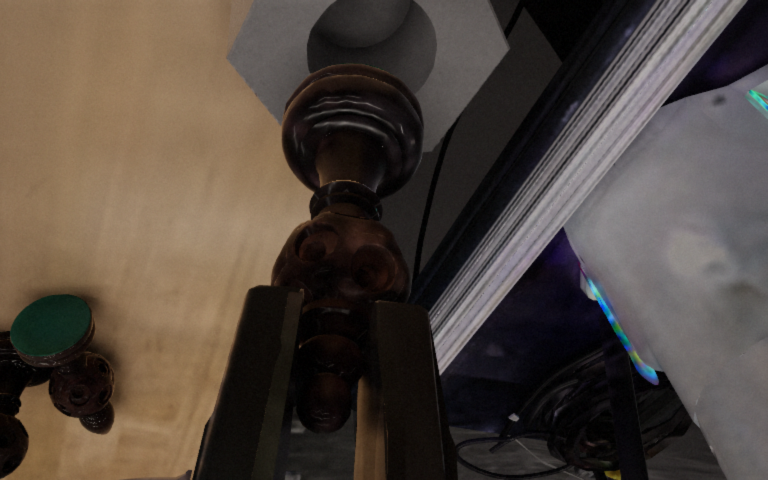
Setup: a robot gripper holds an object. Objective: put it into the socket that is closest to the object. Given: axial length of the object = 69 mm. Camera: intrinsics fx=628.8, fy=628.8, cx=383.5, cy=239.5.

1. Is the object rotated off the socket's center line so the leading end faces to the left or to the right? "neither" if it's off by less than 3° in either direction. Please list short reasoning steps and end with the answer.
Leading end at x=354, y=123
50 mm back along its center line: x=335, y=311
If it were straight, that would be at x=389, y=310
The difference has a component of 52.0 px to the left
At about 6.83 px/mm, that's 52.0 / 6.83 = 7.6 mm
Its back end leans asin(7.6 / 50) = 9° that way, so its leading end points to the right
So: Right
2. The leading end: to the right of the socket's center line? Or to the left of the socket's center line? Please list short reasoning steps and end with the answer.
Leading end at x=354, y=123, socket at x=372, y=54
Gap along the axis ≈ 30.9 mm
Pushed straight in, it lands at x=341, y=53
Its miss has a component of 30.3 px to the left
Scale that way ≈ 4.16 px/mm
Offset = 30.3 / 4.16 = 7.3 mm
So: Left
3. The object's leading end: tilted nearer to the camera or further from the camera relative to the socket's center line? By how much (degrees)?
Further, 2°
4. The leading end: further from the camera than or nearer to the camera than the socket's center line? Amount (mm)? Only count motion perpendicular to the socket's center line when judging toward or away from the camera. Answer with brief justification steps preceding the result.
Leading end at x=354, y=123, socket at x=372, y=54
Gap along the axis ≈ 30.9 mm
Pushed straight in, it lands at x=341, y=53
Its miss has a component of 8.2 px nearer to the camera
Scale that way ≈ 3.86 px/mm
Offset = 8.2 / 3.86 = 2.1 mm
So: Nearer, 2.1 mm
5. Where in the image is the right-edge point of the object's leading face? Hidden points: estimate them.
x=423, y=113
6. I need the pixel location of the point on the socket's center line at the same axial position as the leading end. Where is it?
x=390, y=124
